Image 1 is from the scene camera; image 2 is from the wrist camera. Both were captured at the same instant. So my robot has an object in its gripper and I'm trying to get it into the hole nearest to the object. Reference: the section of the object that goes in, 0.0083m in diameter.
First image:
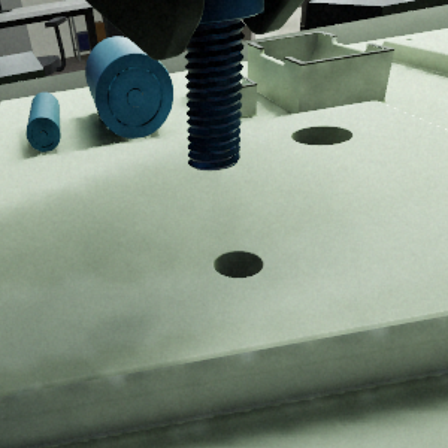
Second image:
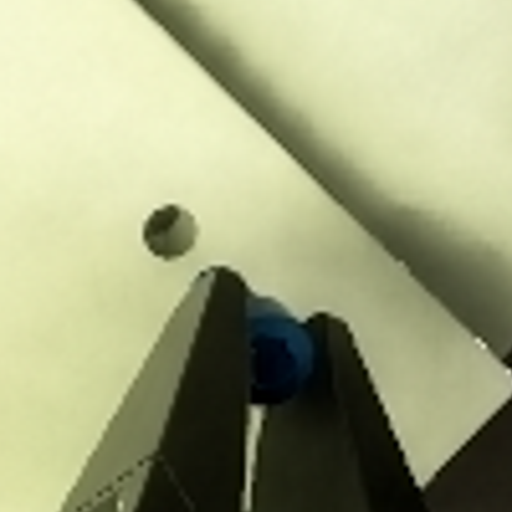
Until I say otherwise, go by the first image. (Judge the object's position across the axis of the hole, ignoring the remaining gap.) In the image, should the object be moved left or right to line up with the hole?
Right
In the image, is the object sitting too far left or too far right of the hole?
Left
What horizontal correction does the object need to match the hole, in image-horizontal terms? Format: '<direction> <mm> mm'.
right 4.2 mm
